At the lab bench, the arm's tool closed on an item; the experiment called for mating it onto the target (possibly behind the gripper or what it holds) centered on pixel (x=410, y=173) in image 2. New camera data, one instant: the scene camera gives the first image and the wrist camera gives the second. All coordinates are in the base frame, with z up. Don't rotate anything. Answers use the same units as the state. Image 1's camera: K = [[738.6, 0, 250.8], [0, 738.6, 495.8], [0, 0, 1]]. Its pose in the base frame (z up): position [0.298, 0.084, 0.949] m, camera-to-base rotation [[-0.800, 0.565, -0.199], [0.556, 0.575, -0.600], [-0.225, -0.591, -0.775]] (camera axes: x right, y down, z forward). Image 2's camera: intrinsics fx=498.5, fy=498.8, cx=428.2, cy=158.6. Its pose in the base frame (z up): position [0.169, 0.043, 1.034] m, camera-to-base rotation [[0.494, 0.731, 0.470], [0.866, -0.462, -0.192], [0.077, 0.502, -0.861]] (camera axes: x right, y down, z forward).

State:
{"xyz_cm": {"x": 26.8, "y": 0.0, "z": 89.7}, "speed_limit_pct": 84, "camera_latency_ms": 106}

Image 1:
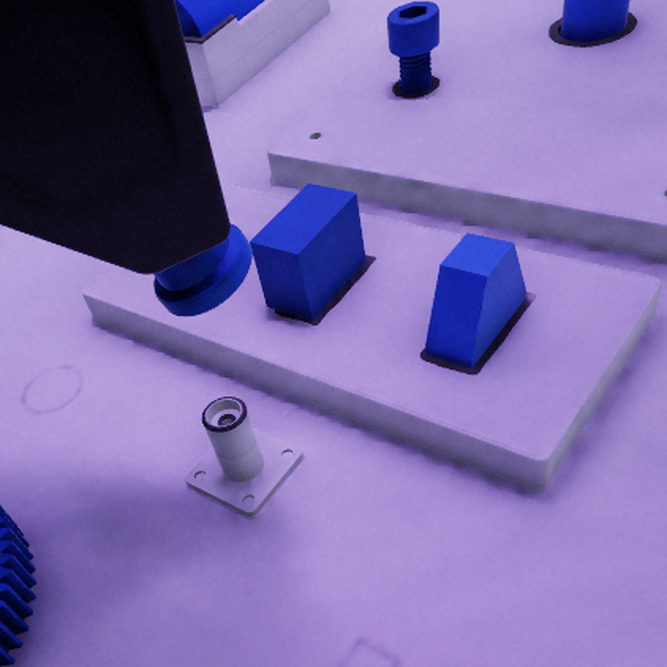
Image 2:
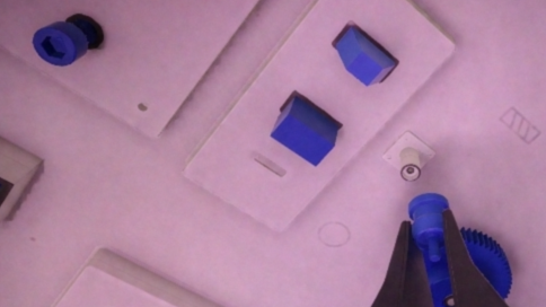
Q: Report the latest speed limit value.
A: 84%
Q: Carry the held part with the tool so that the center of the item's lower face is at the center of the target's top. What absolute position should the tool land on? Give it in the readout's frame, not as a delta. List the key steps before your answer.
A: Now at {"x": 26.8, "y": 0.0, "z": 89.7}
Move by {"x": 0.3, "y": -0.7, "z": -3.1}
x: 26.8 + 0.3 = 27.1
y: 0.0 - 0.7 = -0.7
z: 89.7 - 3.1 = 86.6
=> {"x": 27.1, "y": -0.7, "z": 86.6}
